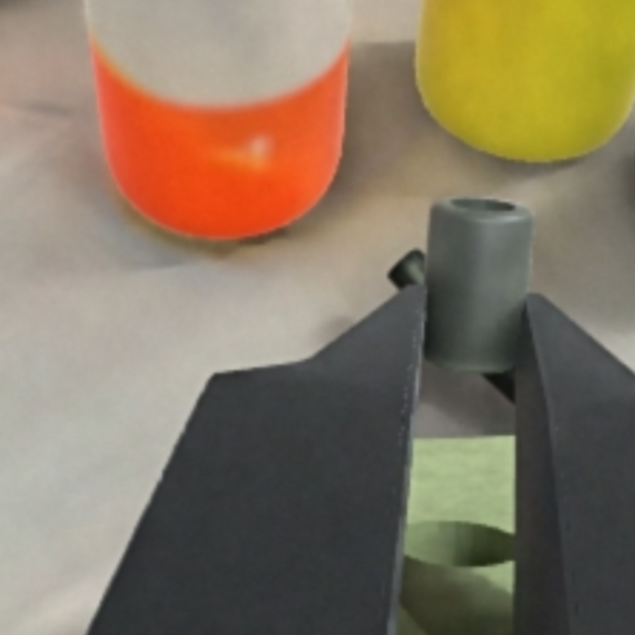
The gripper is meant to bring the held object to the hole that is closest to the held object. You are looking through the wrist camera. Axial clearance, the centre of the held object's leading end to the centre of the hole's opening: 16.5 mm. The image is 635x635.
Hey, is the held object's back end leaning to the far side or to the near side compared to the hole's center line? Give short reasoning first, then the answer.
If it were straight, the held object would be seen about 79° from end-on
It's seen about 71° from end-on
Its back end leans 79 - 71 = 8° to the near side, so its leading end points to the far side
Final answer: near side

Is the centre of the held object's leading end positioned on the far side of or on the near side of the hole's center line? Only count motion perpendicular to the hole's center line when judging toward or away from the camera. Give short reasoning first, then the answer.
Leading end at [469, 358], hole at [456, 542]
Gap along the axis ≈ 16.5 mm
Pushed straight in, it lands at [456, 524]
Its miss has a component of 18.1 px to the far side
Scale that way ≈ 3.58 px/mm
Offset = 18.1 / 3.58 = 5.1 mm
Final answer: far side

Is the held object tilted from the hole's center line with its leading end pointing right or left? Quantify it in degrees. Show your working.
Leading end at [469, 358]
10 mm back along its center line: [478, 255]
If it were straight, that would be at [477, 252]
The difference has a component of 1.5 px right
At about 10.97 px/mm, that's 1.5 / 10.97 = 0.1 mm
Its back end leans asin(0.1 / 10) = 1° that way, so its leading end points left
Final answer: left, 1°

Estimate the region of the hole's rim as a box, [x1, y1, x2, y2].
[389, 520, 524, 567]

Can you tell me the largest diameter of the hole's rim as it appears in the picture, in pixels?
136 px

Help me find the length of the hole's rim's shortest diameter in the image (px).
46 px

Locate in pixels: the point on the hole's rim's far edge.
[458, 521]

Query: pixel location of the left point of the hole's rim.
[389, 536]

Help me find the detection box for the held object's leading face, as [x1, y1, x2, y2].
[417, 341, 521, 376]

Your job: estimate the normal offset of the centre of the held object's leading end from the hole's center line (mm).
5.1 mm
